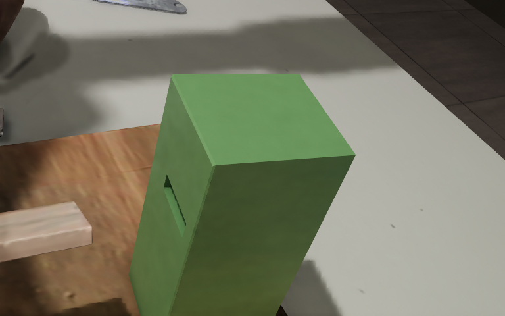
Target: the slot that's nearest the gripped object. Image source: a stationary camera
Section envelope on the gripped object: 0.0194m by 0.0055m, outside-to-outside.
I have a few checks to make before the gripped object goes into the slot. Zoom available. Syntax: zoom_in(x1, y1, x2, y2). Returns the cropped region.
zoom_in(0, 56, 260, 316)
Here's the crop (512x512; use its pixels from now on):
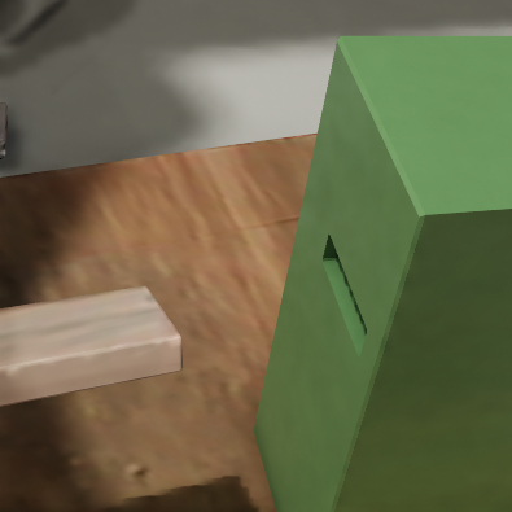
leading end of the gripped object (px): [164, 326]
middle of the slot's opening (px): [343, 294]
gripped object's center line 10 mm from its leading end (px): [92, 339]
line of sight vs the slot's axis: 71 degrees
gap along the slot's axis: 26.1 mm
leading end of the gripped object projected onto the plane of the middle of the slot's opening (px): [340, 307]
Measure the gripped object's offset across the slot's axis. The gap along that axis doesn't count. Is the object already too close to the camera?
No
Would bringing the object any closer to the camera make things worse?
No
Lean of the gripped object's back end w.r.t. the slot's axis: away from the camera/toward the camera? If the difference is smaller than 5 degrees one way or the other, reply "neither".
neither
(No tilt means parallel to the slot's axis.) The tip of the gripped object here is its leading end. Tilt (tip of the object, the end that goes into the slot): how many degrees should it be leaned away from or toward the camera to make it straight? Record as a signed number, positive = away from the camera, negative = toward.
-2°
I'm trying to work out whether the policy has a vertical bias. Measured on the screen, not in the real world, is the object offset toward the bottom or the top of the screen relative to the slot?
Bottom
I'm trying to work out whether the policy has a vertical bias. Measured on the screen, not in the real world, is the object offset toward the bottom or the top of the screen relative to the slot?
Bottom
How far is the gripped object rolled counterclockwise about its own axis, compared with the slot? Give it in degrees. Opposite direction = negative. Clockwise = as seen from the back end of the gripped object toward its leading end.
25
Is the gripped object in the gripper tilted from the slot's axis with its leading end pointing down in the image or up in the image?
up
